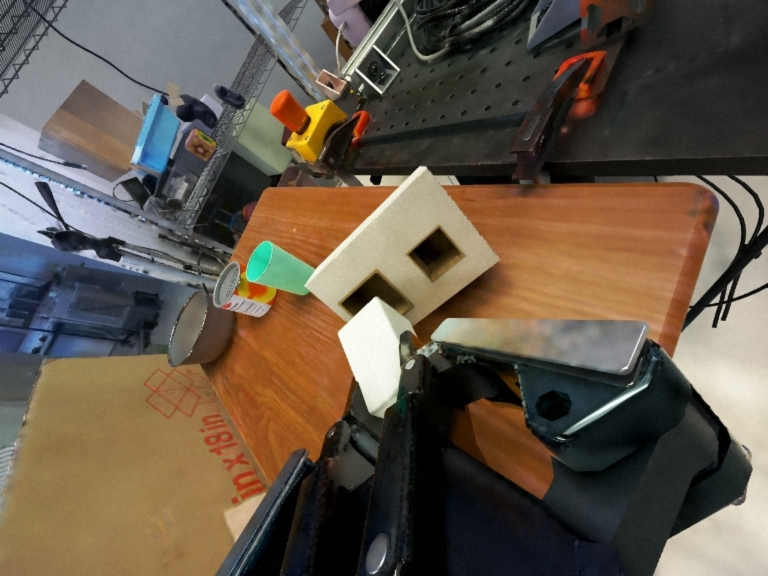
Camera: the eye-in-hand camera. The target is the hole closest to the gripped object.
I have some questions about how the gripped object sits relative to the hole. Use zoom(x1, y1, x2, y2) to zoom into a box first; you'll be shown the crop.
zoom(320, 240, 480, 400)
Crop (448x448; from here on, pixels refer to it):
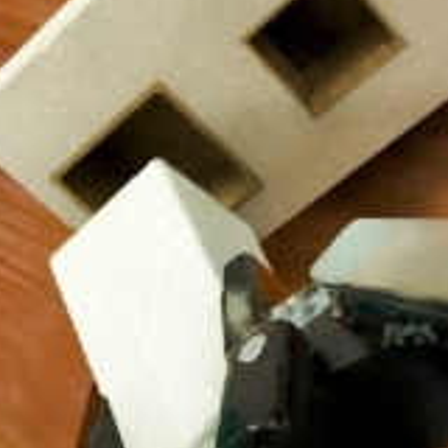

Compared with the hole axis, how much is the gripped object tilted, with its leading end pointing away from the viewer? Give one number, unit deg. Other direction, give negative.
-8

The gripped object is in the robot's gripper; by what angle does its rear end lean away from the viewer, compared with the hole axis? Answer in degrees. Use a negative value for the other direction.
8

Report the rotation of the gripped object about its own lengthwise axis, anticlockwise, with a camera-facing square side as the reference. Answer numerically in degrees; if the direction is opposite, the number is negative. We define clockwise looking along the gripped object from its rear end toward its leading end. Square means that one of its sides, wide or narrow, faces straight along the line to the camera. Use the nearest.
25

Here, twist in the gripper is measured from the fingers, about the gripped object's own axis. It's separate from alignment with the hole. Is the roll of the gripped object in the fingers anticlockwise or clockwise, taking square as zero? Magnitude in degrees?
1° anticlockwise

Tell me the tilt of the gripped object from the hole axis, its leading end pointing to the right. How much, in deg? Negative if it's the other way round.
-20

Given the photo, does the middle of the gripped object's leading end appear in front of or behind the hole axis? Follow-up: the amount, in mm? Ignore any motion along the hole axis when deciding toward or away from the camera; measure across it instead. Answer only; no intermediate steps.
4 mm behind

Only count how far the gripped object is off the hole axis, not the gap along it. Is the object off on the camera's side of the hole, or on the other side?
the other side
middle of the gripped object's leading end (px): [152, 240]
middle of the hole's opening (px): [157, 182]
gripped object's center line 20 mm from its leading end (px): [179, 301]
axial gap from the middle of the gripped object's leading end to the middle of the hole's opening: 20 mm
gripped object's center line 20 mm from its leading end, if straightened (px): [147, 293]
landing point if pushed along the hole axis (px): [155, 197]
